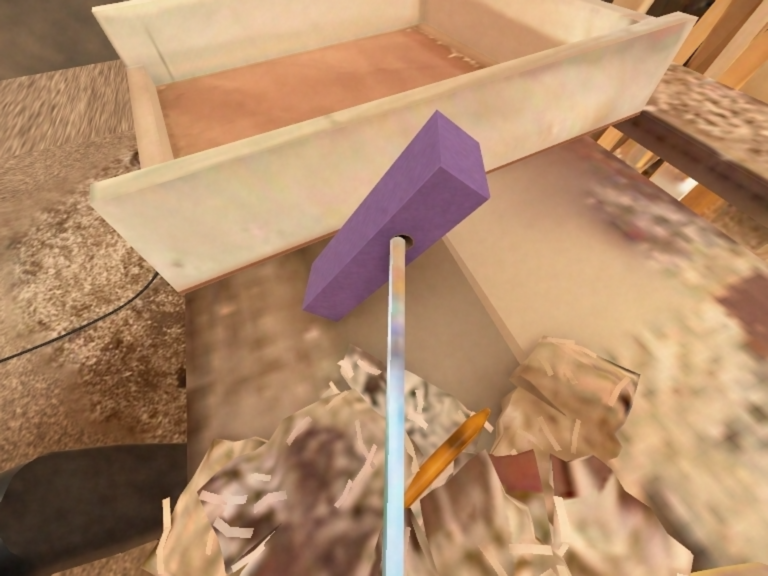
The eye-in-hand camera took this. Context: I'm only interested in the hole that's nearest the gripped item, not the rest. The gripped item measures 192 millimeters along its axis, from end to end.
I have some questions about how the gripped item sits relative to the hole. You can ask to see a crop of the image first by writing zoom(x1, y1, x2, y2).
zoom(340, 210, 450, 320)
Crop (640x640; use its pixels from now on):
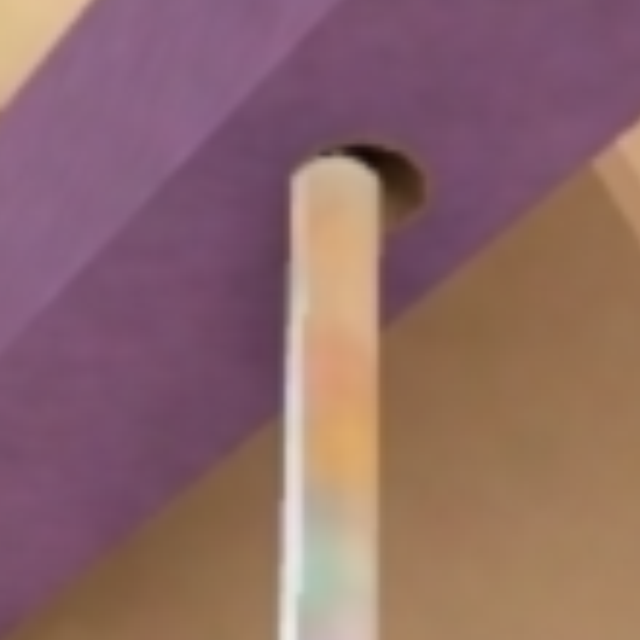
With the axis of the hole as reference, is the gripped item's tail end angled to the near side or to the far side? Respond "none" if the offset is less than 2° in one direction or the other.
Far side
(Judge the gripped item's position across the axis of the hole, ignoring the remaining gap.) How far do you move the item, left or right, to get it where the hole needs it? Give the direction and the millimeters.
1.9 mm right
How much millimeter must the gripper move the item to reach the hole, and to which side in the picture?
1.9 mm to the right
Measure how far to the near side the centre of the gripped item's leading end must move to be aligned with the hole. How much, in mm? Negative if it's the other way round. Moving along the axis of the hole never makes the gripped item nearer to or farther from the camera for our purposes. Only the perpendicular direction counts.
-2.8
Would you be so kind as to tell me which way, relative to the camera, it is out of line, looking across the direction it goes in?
Toward the camera
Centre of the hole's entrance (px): (361, 188)
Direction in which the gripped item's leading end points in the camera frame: [0.03, -0.88, 0.47]
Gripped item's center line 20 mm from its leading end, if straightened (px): (327, 387)
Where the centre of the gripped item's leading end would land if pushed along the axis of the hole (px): (336, 161)
